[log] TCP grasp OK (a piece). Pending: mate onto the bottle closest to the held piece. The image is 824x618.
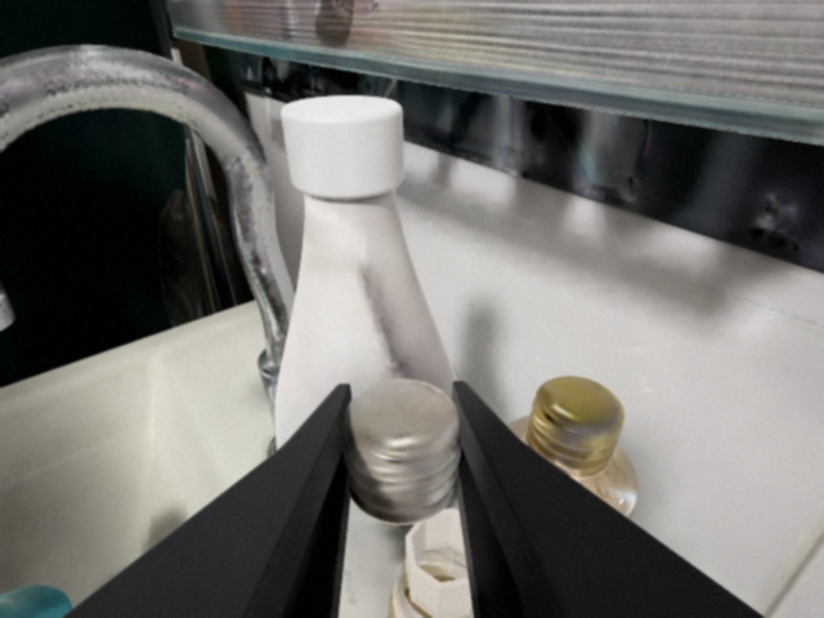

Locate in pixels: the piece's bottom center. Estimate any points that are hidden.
[402, 473]
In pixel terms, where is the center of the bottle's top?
[446, 545]
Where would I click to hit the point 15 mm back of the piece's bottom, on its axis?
[402, 428]
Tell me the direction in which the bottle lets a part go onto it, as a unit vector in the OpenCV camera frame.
[0.00, 0.84, 0.55]
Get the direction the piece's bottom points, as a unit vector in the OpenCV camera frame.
[-0.02, 0.85, 0.53]
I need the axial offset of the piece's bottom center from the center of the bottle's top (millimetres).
18.7 mm
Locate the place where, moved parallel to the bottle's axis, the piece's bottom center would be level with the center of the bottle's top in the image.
[403, 521]
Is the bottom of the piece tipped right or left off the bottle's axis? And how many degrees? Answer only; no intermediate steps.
left, 1°
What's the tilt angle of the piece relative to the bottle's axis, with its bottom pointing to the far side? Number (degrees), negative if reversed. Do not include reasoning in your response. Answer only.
-1
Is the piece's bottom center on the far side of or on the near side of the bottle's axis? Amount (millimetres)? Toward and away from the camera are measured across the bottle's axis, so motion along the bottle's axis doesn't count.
far side, 6.0 mm
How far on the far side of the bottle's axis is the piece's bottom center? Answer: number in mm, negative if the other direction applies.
6.0
